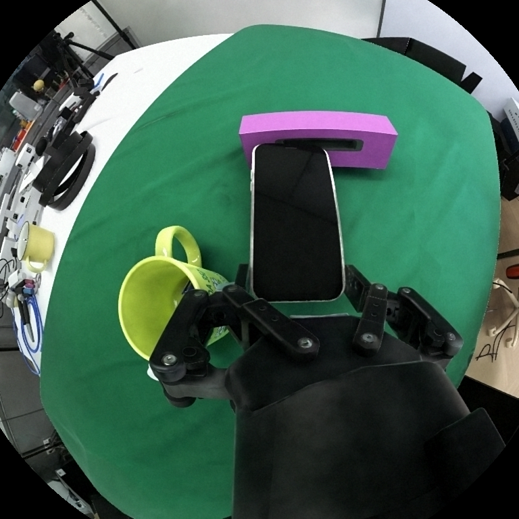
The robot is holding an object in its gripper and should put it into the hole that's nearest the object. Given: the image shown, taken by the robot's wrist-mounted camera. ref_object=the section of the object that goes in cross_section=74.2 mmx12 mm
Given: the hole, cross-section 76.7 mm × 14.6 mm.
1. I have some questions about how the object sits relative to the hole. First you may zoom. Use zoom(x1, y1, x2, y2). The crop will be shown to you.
zoom(130, 70, 360, 300)
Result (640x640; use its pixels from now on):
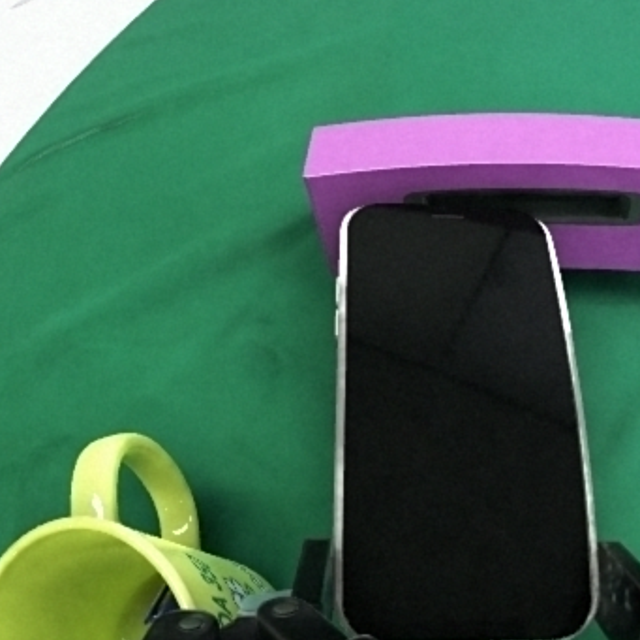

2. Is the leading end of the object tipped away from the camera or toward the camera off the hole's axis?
toward

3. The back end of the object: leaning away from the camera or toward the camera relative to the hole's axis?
away

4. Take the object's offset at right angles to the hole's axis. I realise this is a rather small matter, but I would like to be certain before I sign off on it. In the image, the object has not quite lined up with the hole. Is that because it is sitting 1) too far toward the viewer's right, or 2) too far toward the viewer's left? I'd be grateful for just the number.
2

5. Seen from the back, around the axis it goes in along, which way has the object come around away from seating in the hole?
Clockwise

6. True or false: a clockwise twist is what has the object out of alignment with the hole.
True
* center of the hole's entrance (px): [528, 206]
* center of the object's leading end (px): [445, 212]
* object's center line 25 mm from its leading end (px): [449, 264]
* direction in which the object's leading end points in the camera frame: [0.01, -0.97, 0.23]
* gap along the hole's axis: 2.0 mm
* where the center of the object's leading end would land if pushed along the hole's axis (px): [444, 209]
